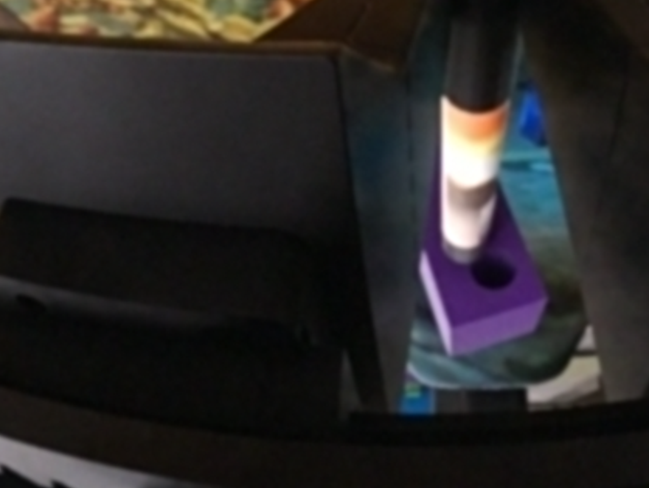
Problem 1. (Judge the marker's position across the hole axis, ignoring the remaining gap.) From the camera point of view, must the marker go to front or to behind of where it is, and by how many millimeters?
To front, 5.3 mm
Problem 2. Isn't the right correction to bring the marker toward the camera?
Yes
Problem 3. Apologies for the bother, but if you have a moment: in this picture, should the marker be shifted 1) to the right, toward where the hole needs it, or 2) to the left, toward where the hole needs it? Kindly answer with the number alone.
1
